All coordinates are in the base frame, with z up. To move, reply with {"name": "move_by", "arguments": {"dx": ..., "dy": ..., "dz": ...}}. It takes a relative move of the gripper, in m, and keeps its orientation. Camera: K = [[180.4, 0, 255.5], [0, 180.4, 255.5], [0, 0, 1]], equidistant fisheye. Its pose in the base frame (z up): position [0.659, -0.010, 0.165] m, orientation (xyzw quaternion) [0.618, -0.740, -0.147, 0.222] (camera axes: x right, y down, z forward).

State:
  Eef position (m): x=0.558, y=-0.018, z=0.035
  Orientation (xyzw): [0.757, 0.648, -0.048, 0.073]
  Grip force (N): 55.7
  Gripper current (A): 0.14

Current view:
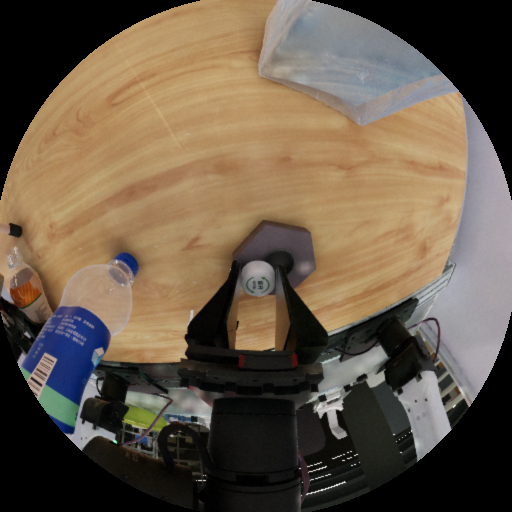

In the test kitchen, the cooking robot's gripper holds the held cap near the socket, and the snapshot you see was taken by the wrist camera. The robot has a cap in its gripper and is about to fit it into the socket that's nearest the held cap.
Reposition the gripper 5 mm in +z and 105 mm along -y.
{"name": "move_by", "arguments": {"dx": 0.000, "dy": -0.105, "dz": 0.005}}
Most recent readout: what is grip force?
55.7 N
